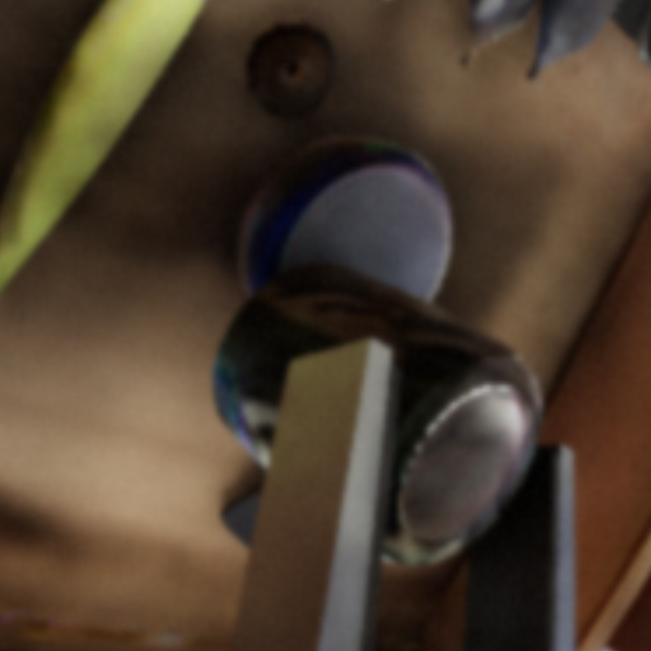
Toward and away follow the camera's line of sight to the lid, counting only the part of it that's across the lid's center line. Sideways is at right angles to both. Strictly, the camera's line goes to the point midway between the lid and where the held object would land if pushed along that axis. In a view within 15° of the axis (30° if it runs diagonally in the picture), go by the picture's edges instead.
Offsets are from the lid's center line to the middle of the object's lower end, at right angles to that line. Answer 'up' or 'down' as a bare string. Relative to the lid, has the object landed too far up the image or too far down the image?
down
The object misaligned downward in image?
Yes
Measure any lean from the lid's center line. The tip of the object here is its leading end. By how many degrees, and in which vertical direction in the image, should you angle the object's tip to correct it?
6.8° up
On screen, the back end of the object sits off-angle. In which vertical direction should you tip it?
Down
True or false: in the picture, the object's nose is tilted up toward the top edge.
False
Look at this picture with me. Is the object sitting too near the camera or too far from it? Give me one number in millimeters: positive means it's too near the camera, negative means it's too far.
+4 mm
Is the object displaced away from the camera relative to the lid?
No
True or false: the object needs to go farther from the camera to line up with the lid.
True
